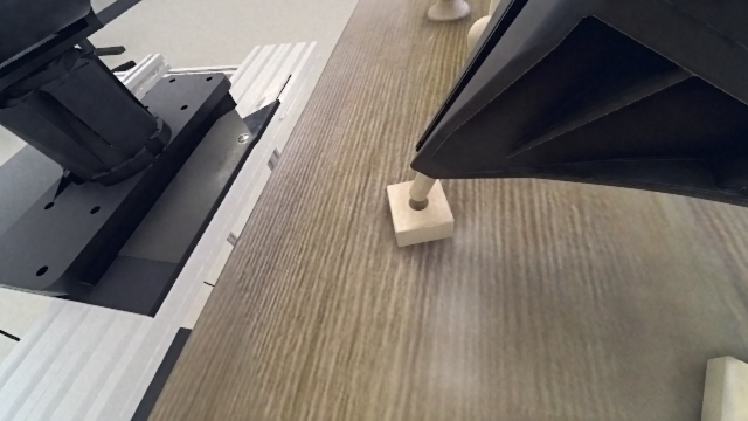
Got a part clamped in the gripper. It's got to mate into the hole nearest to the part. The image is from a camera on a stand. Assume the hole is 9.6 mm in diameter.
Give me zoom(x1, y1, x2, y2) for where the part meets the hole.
zoom(340, 120, 460, 240)
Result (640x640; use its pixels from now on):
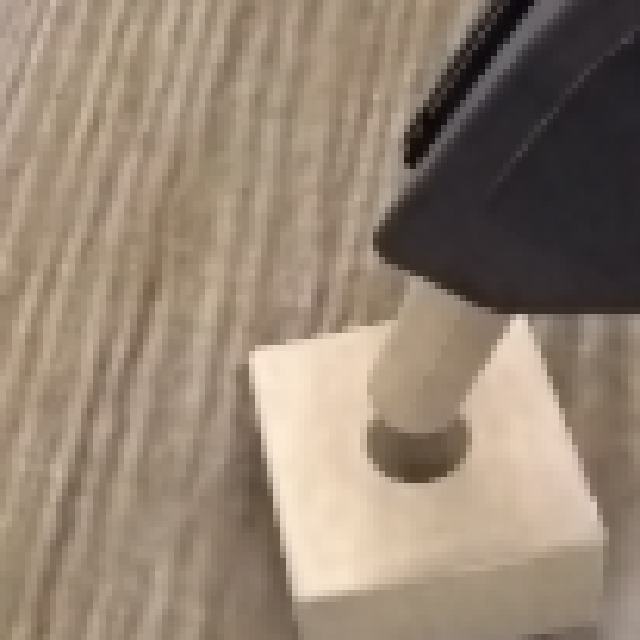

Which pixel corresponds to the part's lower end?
[410, 396]

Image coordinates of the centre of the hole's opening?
[417, 437]

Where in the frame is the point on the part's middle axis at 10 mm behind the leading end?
[445, 334]

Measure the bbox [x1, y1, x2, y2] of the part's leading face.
[364, 356, 456, 437]

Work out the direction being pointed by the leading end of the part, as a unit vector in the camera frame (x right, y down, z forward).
[-0.17, 0.49, 0.86]

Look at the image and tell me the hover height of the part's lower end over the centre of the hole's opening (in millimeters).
6.1

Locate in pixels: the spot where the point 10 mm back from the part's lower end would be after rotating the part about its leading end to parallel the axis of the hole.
[406, 325]

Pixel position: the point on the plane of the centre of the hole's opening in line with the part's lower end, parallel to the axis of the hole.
[413, 436]

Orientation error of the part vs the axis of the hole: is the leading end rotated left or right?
left

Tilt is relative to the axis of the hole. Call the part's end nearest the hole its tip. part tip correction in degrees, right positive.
19.1

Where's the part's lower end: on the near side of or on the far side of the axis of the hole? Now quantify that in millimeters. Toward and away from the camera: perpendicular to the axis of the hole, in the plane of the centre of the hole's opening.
0.2 mm to the far side

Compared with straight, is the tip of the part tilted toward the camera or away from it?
The tip is tilted 5.0° away from the camera.

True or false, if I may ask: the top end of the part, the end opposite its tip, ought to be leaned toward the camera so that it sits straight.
False

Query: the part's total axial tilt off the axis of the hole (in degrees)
19.7
